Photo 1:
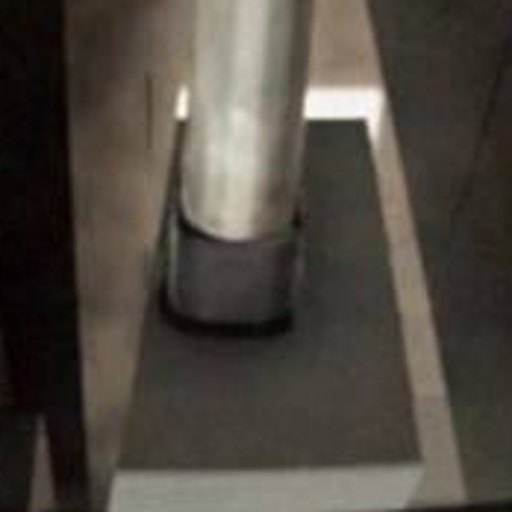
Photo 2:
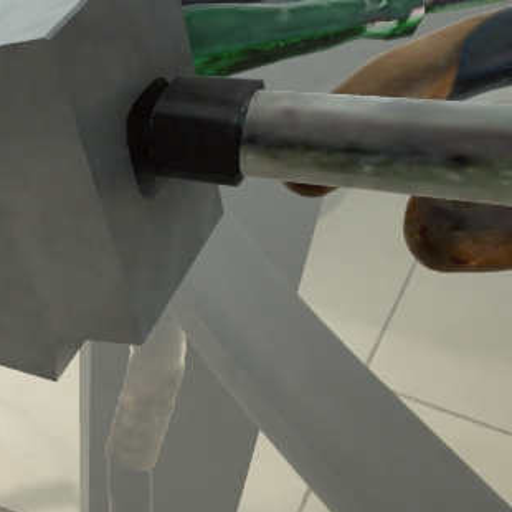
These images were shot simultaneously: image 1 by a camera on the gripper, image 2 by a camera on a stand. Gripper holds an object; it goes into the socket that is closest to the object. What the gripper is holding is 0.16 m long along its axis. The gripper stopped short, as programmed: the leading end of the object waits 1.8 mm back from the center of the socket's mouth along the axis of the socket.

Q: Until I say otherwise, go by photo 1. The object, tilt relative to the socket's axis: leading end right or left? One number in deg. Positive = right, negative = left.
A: +3
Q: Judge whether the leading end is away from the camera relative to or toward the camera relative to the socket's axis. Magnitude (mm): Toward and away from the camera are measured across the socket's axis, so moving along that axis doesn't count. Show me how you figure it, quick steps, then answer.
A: Photo 1: leading end at [231, 286], socket at [230, 280]
Photo 2: leading end at [162, 126], socket at [155, 138]
Let g be the gap along the axis, d the offset away from photo 1's camera, and s the offset to the right in photo 1
s ≈ 0.3 mm
In photo 1 it looks -0.7 mm out along the axis: 0.55 g + 0.84 d = -0.7
In photo 2 it looks 1.2 mm out along the axis: 0.89 g + 0.14 d - 0.43 s = 1.2
Solving: g = 1.8 mm, d = -2.0 mm
=> toward, 2.0 mm
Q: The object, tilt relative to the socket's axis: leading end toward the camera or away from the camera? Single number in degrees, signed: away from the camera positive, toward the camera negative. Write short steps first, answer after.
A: Leading end at [231, 286]
30 mm back along its center line: [246, 95]
If it were straight, that would be at [258, 131]
The difference has a component of 38.0 px away from the camera
At about 7.12 px/mm, that's 38.0 / 7.12 = 5.3 mm
Its rear end leans asin(5.3 / 30) = 10° that way, so its leading end points toward the camera
=> -10
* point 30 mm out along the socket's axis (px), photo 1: [256, 127]
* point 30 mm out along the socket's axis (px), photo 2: [348, 124]
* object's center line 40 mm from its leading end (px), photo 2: [439, 149]
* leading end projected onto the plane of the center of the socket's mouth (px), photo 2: [152, 127]
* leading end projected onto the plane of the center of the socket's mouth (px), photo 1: [230, 294]
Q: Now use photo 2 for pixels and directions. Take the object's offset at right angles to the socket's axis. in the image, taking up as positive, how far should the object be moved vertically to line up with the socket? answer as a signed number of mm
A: -1.8 mm
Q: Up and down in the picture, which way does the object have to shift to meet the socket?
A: Down
